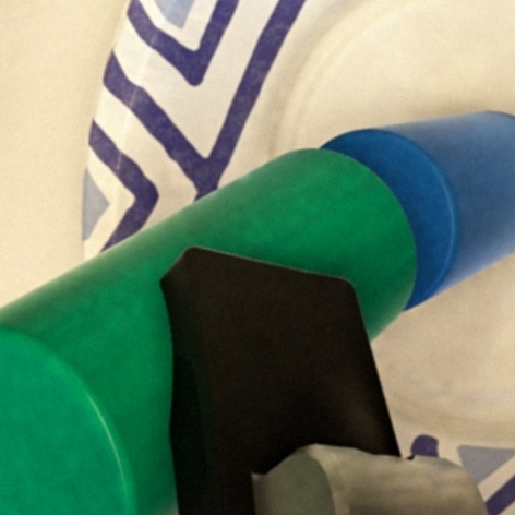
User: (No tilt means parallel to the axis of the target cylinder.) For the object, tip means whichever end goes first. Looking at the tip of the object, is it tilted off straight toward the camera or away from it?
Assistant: Toward
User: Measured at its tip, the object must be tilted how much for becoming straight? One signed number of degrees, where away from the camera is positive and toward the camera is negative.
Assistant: +7.8°
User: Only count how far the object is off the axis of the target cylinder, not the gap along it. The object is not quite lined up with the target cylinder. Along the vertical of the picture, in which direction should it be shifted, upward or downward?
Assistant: Upward
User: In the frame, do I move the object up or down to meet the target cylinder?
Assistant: up
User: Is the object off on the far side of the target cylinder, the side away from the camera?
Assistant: No
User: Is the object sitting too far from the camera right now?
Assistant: No
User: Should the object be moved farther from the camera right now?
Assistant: Yes
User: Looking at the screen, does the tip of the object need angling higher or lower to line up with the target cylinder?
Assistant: Lower
